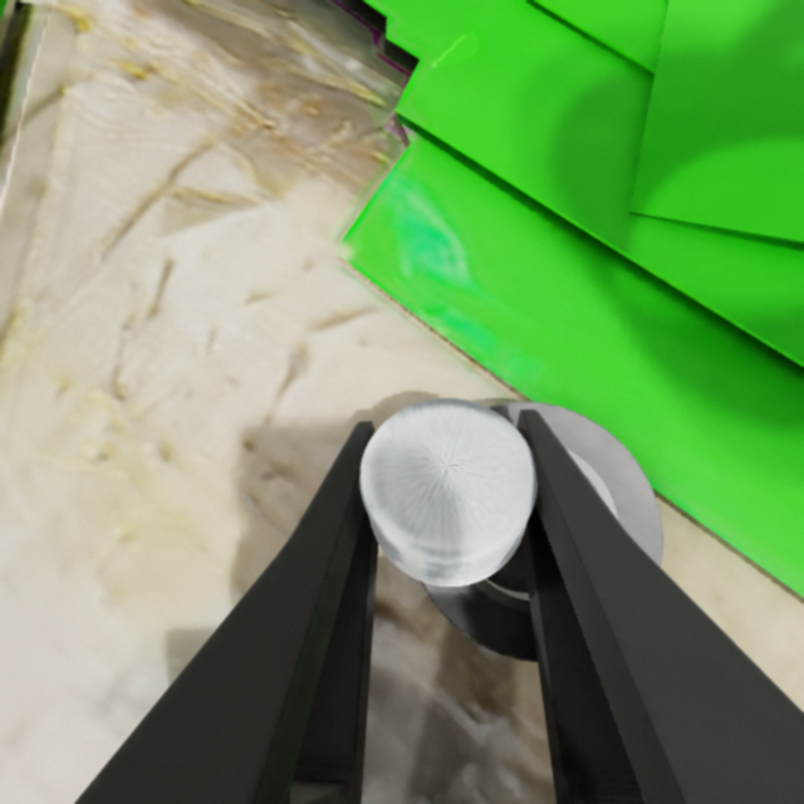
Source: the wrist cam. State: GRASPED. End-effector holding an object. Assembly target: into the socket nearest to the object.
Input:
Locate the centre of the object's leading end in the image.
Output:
(446, 504)
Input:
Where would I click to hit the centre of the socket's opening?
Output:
(531, 521)
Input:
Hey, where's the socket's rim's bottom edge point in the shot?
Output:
(538, 601)
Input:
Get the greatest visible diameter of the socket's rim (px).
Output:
157
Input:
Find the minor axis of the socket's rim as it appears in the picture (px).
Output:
144
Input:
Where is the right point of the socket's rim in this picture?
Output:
(607, 521)
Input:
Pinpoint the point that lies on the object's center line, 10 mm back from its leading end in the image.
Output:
(446, 484)
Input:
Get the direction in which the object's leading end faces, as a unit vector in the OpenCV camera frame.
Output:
[0.09, 0.57, 0.82]
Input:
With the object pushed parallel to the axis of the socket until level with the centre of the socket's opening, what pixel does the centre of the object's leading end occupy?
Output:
(445, 506)
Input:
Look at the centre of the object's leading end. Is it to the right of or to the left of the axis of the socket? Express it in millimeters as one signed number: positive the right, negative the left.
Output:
-19
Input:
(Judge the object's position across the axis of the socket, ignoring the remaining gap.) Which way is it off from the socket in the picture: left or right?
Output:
Left
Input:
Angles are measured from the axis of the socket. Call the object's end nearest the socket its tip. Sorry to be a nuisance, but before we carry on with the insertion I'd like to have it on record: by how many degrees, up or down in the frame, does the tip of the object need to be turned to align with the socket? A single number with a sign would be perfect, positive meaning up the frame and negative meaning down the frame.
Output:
+19°
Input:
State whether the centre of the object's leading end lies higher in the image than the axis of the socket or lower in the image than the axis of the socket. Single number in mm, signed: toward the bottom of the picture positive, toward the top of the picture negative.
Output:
-3
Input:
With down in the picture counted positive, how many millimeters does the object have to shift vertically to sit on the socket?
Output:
3 mm
